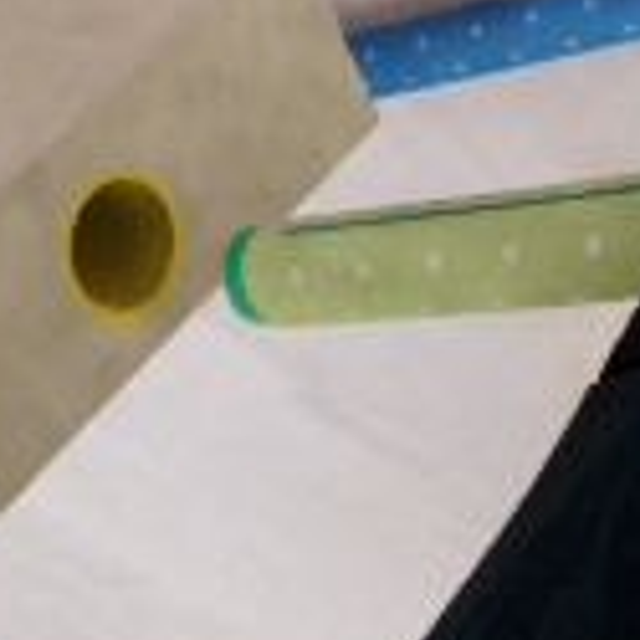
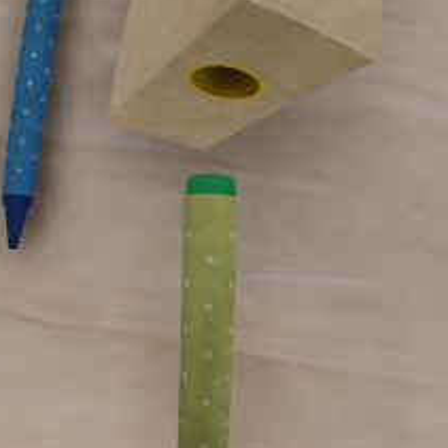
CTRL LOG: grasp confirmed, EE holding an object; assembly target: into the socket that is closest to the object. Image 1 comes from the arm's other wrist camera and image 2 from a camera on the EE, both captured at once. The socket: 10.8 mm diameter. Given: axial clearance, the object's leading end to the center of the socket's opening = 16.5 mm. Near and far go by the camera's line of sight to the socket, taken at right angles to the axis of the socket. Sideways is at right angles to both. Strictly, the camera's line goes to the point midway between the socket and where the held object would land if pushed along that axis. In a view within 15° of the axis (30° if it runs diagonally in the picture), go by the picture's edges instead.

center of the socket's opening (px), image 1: x=123, y=245
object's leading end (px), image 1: x=258, y=275
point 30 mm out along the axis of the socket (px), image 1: x=385, y=306
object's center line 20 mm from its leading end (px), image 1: x=443, y=257
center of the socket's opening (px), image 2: x=225, y=82
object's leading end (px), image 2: x=211, y=177
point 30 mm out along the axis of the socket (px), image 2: x=197, y=263
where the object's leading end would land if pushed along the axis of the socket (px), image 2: x=225, y=83
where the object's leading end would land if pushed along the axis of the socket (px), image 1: x=123, y=243
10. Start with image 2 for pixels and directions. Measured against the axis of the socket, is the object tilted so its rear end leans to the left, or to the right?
right
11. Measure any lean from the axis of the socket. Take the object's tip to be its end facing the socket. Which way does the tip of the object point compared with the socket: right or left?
Left
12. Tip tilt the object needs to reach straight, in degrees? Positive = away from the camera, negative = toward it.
+10°
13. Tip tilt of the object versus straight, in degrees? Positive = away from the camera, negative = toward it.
-10°
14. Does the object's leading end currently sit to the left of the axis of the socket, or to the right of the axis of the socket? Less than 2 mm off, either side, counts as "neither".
neither
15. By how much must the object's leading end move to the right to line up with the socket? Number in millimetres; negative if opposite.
-0.1
